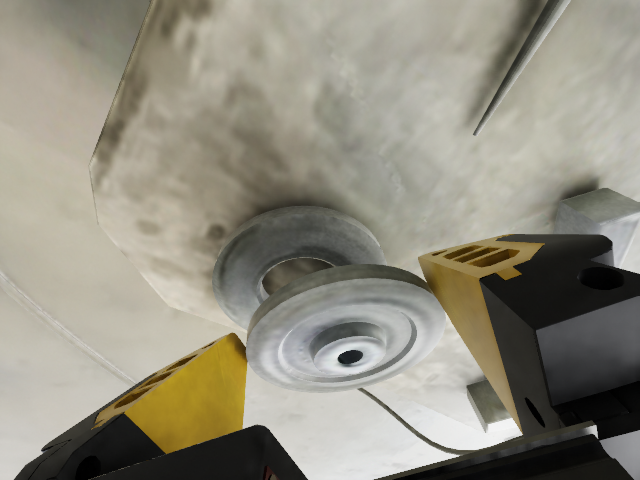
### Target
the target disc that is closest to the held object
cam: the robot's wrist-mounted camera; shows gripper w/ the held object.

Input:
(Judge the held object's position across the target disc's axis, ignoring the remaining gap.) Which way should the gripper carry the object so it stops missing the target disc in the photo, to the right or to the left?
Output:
It should carry it to the left.
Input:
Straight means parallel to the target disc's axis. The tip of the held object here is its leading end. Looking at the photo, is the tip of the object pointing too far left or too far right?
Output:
It's pointing too far left.
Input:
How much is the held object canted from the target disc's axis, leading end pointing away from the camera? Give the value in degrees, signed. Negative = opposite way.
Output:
-3
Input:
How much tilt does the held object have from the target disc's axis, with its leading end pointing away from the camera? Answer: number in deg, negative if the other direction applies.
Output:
-3
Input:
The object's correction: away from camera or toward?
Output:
Toward the camera.
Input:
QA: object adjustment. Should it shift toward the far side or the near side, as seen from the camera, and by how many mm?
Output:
Near side, 7.2 mm
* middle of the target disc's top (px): (303, 292)
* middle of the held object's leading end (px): (344, 333)
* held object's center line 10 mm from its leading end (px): (348, 351)
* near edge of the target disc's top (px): (290, 223)
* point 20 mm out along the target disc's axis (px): (304, 321)
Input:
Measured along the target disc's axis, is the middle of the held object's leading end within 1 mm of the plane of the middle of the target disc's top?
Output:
no
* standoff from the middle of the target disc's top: 24.9 mm
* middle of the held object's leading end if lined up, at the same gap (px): (305, 329)
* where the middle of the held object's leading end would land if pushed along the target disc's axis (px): (337, 296)
